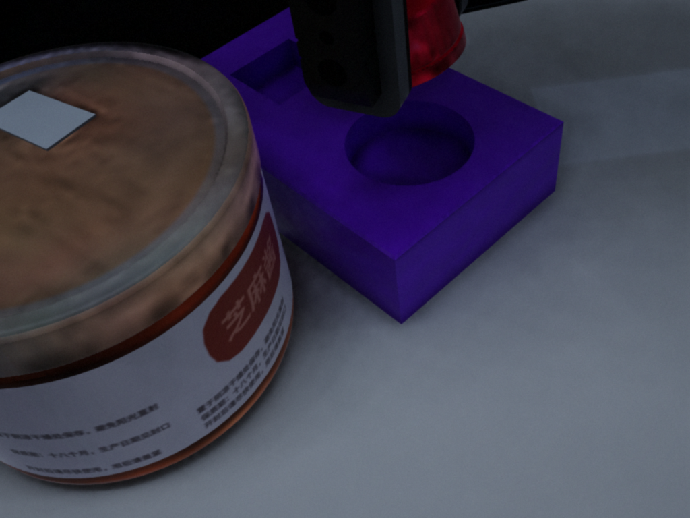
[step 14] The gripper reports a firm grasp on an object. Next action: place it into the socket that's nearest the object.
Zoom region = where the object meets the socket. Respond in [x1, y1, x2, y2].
[300, 0, 610, 310]
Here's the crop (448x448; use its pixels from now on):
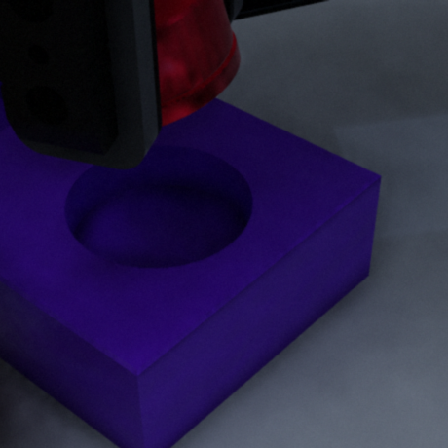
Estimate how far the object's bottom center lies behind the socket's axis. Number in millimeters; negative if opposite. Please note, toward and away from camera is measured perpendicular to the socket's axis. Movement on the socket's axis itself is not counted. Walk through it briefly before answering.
Bottom at x=148, y=81, socket at x=157, y=203
Gap along the axis ≈ 22.4 mm
Pushed straight in, it lands at x=155, y=190
Its miss has a component of 13.1 px away from the viewer
Scale that way ≈ 3.67 px/mm
Offset = 13.1 / 3.67 = 3.6 mm
=> 3.6
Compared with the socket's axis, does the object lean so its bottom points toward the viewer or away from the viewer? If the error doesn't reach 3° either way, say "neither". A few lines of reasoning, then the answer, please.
Bottom at x=148, y=81
10 mm back along its center line: x=130, y=26
If it were straight, that would be at x=144, y=26
The difference has a component of 3.5 px away from the viewer
At about 3.49 px/mm, that's 3.5 / 3.49 = 1.0 mm
Its rear end leans asin(1.0 / 10) = 6° that way, so its bottom points toward the viewer
=> Toward
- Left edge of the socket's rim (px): x=63, y=211
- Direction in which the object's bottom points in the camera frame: [0.33, 0.69, 0.64]
